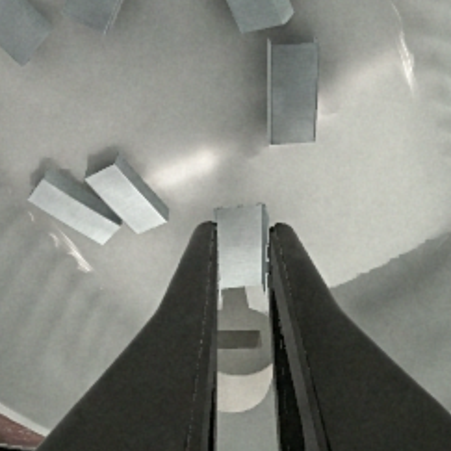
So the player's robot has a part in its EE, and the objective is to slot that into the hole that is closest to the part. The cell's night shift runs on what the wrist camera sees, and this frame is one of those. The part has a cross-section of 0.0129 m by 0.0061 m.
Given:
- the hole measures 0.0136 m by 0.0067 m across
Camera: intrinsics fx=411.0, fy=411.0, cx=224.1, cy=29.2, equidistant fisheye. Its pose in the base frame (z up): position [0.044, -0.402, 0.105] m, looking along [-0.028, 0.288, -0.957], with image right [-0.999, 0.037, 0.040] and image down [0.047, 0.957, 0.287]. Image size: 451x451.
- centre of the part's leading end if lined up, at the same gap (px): (242, 311)

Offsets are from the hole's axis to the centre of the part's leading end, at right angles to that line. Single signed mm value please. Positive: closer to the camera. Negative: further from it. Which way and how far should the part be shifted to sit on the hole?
6.5

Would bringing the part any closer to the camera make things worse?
No

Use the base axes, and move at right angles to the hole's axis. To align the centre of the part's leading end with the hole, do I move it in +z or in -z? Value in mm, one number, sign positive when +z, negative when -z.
6.5
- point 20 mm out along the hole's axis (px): (243, 302)
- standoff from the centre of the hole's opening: 15.8 mm
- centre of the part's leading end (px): (242, 293)

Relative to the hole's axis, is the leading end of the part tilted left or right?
right

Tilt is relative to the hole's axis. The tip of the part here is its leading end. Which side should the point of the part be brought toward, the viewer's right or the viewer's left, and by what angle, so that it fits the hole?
The viewer's left, 6°
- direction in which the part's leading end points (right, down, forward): [0.04, 0.98, 0.20]
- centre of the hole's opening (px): (238, 339)

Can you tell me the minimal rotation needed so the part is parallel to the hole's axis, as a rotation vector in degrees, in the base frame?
[-5, 0, -5]
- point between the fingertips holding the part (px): (241, 241)
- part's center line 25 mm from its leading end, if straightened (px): (250, 232)

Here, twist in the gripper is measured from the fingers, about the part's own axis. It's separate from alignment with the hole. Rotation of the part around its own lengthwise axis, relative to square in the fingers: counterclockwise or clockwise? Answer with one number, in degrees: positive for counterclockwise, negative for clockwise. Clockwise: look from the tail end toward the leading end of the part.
6

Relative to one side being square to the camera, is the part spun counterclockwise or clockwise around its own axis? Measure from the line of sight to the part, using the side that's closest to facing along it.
counterclockwise
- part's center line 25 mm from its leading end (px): (240, 226)

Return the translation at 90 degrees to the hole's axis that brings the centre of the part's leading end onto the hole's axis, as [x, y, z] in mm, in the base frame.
[0.4, 0.0, 6.5]

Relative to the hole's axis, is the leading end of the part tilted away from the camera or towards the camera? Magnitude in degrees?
towards, 4°

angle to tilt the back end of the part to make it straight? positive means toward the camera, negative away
+4°
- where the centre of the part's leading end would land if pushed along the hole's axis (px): (238, 322)
